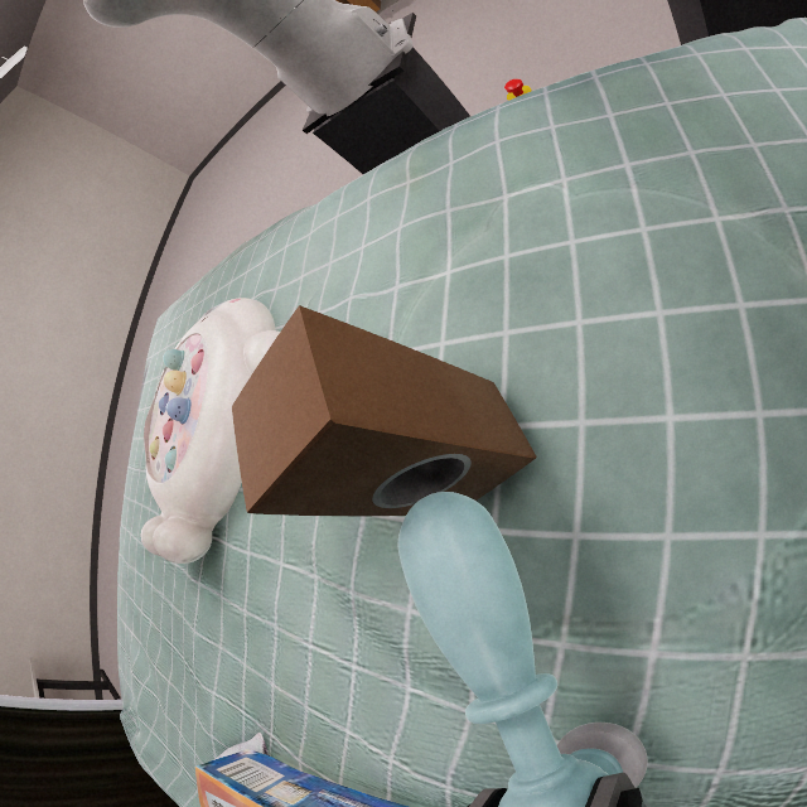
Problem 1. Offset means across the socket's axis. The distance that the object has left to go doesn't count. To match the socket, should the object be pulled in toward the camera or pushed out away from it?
Pushed out
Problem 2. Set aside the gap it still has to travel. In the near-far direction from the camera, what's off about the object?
It's too near the camera.
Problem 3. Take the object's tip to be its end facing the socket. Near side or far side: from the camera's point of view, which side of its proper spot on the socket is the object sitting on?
Near side
